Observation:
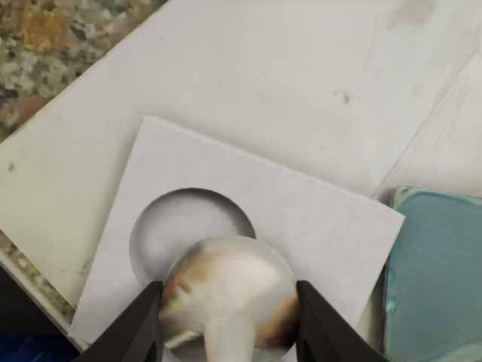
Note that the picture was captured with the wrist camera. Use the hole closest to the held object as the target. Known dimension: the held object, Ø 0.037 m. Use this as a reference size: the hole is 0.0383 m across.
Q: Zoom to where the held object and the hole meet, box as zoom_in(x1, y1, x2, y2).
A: zoom_in(80, 60, 380, 360)
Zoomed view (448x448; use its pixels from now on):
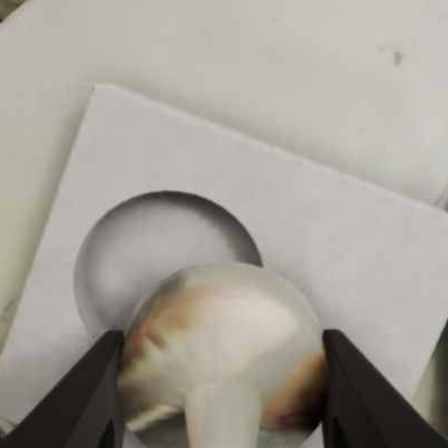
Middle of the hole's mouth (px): (169,285)
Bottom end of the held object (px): (223,343)
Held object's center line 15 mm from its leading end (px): (223,401)
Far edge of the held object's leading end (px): (209,417)
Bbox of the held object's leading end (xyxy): [126, 259, 320, 417]
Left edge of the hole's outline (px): (73,271)
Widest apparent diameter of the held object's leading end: 194 px
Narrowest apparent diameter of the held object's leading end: 158 px
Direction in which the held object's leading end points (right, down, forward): [-0.02, -0.39, 0.92]
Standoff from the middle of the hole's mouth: 6.8 mm
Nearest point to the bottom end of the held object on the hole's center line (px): (165,297)
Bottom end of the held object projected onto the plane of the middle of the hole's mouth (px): (224,329)
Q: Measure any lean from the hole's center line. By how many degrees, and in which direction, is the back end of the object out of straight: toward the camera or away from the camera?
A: 14°, away from the camera
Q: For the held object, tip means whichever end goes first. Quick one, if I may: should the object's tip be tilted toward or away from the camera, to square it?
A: Away
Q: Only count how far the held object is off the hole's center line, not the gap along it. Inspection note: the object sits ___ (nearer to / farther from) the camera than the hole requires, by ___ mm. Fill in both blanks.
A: Farther from, 7.3 mm
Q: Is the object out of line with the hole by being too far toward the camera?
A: No
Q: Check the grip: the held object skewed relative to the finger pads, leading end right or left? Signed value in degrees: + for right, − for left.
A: 0
